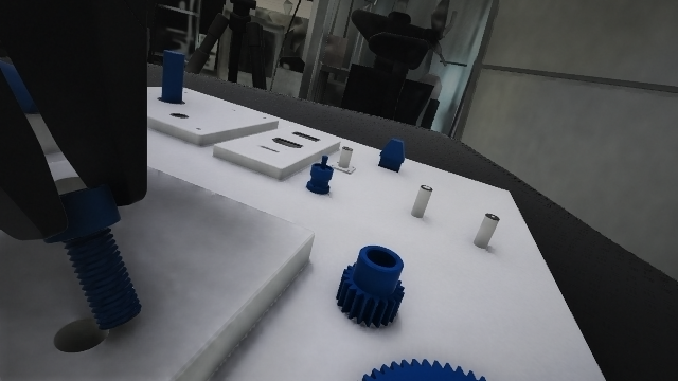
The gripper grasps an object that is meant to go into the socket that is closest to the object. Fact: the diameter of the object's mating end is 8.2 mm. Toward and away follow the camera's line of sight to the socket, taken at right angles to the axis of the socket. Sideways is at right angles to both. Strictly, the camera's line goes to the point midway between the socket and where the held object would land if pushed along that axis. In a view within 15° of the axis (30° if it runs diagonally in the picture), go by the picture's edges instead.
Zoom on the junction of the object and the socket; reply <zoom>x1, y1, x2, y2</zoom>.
<zoom>0, 131, 250, 381</zoom>
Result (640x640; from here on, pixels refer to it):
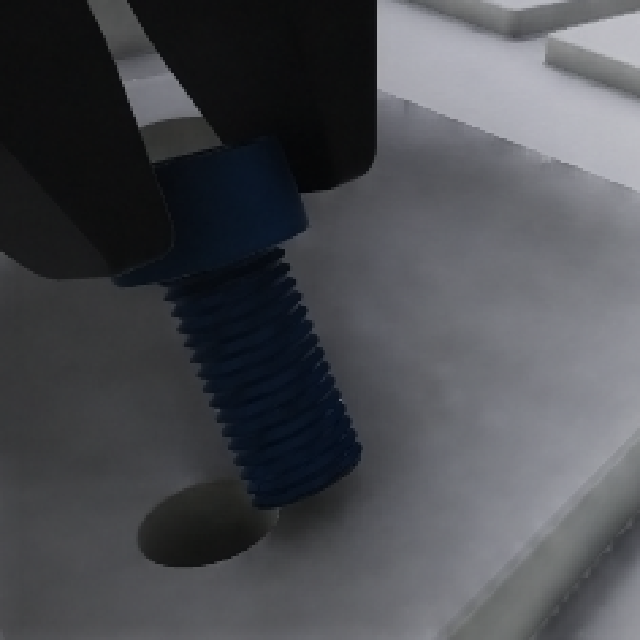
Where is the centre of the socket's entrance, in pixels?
(211, 519)
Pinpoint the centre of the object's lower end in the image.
(310, 479)
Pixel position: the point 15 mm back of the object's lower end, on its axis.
(242, 314)
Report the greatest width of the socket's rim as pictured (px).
144
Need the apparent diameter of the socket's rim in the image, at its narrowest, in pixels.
78
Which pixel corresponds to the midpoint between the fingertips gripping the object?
(233, 218)
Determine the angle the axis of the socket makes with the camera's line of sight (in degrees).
45.8
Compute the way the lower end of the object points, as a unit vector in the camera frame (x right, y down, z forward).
[0.22, 0.95, 0.21]
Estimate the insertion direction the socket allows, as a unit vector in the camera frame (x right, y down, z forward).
[-0.24, 0.90, 0.36]
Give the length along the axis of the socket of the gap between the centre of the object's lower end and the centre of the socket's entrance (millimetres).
3.5
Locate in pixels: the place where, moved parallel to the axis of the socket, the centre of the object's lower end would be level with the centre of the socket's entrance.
(310, 510)
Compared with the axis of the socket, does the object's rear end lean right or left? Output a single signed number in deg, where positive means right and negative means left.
-16.7
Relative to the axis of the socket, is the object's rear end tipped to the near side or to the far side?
far side
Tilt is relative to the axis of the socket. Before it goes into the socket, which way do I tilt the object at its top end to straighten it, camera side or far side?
Camera side
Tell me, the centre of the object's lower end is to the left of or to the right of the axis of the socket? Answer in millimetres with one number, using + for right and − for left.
6.7
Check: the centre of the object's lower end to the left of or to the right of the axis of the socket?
right
